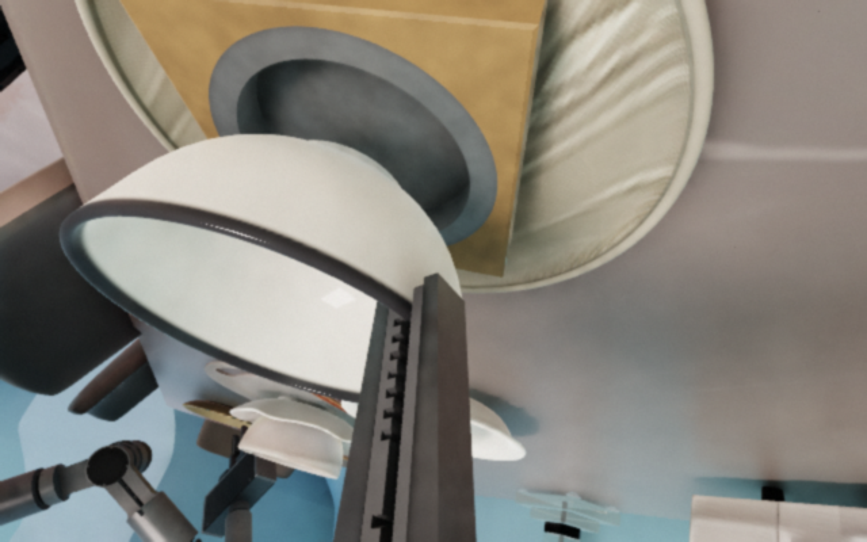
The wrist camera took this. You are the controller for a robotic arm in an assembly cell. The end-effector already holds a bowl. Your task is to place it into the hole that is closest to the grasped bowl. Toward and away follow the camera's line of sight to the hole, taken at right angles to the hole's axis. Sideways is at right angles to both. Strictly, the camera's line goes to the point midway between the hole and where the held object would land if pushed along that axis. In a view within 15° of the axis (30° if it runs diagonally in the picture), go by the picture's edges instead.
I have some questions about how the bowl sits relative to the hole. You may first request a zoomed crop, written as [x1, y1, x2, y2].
[40, 0, 570, 530]
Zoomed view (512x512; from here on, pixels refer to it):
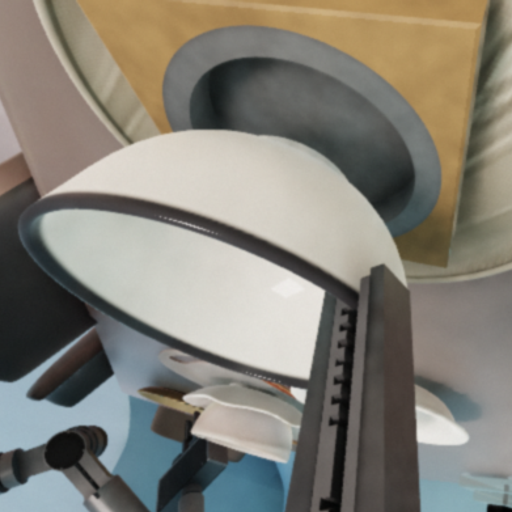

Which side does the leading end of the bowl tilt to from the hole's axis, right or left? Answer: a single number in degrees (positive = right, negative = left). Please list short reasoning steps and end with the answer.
Leading end at (292, 184)
50 mm back along its center line: (237, 301)
If it were straight, that would be at (238, 302)
The difference has a component of 1.0 px left
At about 3.26 px/mm, that's 1.0 / 3.26 = 0.3 mm
Its back end leans asin(0.3 / 50) = 0° that way
Final answer: 0

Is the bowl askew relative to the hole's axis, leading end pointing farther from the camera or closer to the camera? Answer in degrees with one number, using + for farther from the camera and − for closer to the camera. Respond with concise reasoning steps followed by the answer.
If it were straight, the bowl would be seen about 56° from end-on
It's seen about 55° from end-on
Its back end leans 56 - 55 = 1° closer to the camera, so its leading end points farther from the camera
Final answer: 1

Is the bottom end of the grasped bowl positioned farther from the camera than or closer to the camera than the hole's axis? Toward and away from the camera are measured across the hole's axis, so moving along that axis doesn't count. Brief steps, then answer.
Leading end at (292, 184), hole at (302, 161)
Gap along the axis ≈ 1.4 mm
Pushed straight in, it lands at (294, 181)
Its miss has a component of 21.2 px farther from the camera
Scale that way ≈ 1.63 px/mm
Offset = 21.2 / 1.63 = 13.0 mm
Final answer: farther
